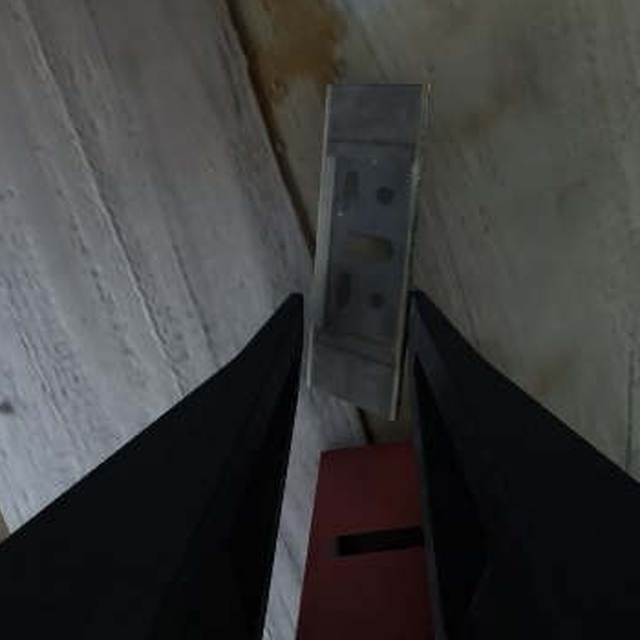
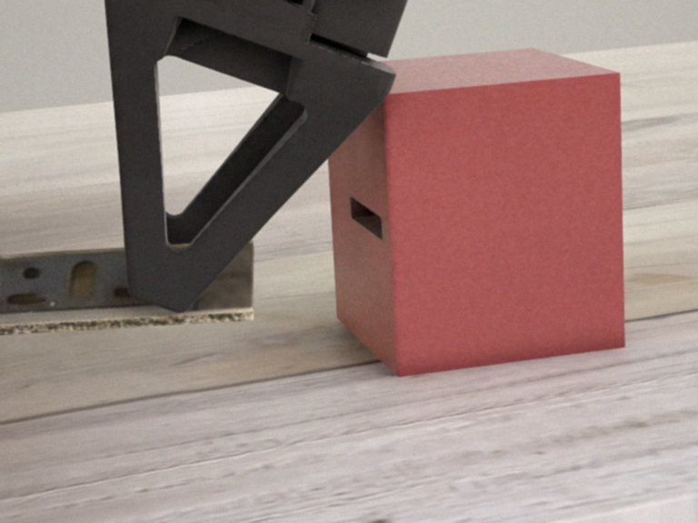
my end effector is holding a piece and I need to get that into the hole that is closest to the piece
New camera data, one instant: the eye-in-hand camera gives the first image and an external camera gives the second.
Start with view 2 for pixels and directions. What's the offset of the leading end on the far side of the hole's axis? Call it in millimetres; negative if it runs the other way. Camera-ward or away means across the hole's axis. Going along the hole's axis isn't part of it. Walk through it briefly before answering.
View 2: leading end at (253, 279), hole at (365, 217)
View 1: leading end at (350, 400), hole at (394, 539)
Let g be the gap along the axis, d the offset away from view 2's camera, and s the offset downward in view 2
s ≈ 12.2 mm
In view 2 it looks 29.4 mm out along the axis: 0.97 g + 0.25 d = 29.4
In view 1 it looks -5.0 mm across the axis (right is positive): 0.99 d - 0.15 s = -5.0
Solving: g = 31.1 mm, d = -3.2 mm
=> -3.2

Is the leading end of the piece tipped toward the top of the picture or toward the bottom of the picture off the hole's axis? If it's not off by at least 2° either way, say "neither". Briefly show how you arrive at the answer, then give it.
Leading end at (253, 279)
50 mm back along its center line: (52, 290)
If it were straight, that would be at (51, 302)
The difference has a component of 10.8 px toward the top of the picture
At about 4.07 px/mm, that's 10.8 / 4.07 = 2.7 mm
Its tail end leans asin(2.7 / 50) = 3° that way, so its leading end points toward the bottom of the picture
=> down

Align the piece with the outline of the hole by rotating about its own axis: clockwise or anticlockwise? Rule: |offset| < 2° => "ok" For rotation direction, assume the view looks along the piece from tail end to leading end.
anticlockwise

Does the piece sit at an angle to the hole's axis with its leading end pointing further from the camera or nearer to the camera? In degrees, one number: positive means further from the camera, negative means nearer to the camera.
-14

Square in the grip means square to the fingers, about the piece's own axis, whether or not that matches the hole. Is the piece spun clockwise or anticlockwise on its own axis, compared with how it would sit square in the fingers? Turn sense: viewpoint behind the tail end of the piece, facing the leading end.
clockwise
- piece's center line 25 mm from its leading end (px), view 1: (358, 310)
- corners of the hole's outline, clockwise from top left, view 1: (337, 536), (452, 521), (456, 542), (335, 557)
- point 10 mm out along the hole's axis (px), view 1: (388, 503)
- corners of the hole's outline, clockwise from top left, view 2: (350, 196), (381, 217), (382, 240), (351, 217)
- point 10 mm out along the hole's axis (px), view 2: (327, 221)
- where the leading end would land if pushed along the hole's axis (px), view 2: (374, 265)
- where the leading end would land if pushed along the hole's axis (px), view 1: (370, 505)

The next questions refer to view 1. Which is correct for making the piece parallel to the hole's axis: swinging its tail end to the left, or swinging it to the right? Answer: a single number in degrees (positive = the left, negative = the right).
14

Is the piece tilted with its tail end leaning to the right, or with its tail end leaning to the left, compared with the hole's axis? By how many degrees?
14° right
